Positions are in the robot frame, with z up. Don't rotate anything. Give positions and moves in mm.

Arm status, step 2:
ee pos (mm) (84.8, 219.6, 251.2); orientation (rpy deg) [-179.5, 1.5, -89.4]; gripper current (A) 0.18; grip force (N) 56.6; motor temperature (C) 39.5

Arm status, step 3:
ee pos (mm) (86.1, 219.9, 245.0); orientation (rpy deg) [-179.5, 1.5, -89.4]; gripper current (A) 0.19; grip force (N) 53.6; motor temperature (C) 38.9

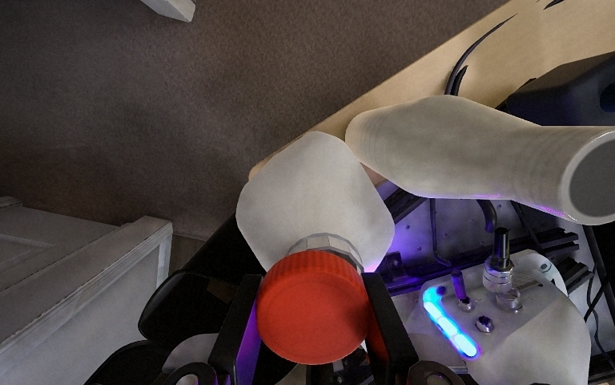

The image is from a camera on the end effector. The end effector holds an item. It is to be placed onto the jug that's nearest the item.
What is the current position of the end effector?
(86.1, 219.9, 245.0)

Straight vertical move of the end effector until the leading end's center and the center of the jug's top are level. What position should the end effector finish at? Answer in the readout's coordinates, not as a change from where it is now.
(86.1, 219.9, 239.2)

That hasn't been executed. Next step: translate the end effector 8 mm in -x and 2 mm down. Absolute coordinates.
(78.1, 219.9, 243.0)
